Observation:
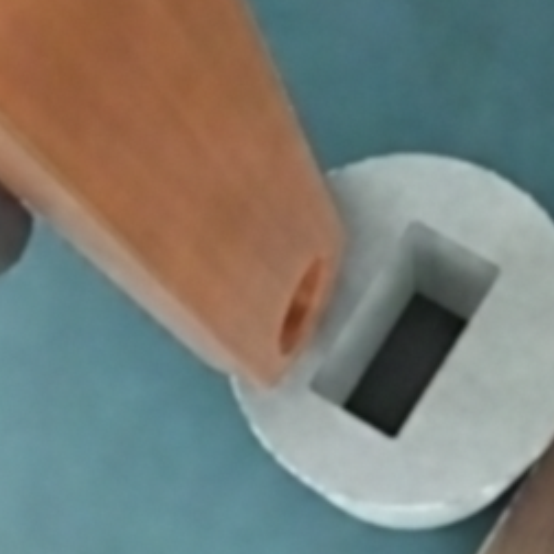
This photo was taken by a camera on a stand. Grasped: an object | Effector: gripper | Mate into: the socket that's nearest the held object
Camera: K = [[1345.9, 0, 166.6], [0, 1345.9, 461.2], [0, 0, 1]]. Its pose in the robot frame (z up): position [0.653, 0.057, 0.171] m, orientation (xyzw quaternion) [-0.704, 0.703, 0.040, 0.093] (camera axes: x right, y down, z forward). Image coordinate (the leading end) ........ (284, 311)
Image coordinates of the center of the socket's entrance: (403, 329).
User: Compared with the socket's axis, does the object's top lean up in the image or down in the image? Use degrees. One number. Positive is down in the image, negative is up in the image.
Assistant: -3
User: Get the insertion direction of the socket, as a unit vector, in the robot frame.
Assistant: [0.00, 0.00, -1.00]
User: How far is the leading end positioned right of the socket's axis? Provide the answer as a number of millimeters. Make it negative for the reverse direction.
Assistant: -9.7
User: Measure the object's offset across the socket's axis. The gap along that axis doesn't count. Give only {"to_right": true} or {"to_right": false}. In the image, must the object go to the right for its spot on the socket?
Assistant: {"to_right": true}
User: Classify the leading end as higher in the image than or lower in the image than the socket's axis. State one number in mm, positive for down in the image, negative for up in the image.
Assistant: -1.8
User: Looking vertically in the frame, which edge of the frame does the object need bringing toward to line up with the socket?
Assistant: The bottom edge
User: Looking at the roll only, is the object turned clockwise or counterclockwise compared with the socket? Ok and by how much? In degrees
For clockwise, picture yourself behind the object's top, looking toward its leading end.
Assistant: 7° counterclockwise
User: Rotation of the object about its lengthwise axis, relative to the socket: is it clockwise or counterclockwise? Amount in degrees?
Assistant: 7° counterclockwise
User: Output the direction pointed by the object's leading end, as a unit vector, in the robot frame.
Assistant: [-0.05, -0.07, -1.00]
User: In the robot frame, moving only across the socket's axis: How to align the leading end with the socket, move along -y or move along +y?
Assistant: -y
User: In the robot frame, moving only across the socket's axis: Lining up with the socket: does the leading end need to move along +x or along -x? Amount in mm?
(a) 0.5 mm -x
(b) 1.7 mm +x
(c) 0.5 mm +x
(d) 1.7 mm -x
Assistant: d
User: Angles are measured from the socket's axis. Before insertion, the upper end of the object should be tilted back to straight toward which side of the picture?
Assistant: Right
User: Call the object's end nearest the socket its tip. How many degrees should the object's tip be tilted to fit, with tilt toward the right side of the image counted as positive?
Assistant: -4°
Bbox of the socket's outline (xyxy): [305, 217, 504, 442]
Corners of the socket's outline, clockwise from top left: (413, 217), (504, 269), (394, 442), (305, 388)
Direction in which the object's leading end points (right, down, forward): [0.25, 0.13, 0.96]
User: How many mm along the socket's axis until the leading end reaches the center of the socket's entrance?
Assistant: Unclear when looking along the axis: about 0 to 2 mm. A look from the side would help.
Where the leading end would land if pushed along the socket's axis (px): (285, 312)
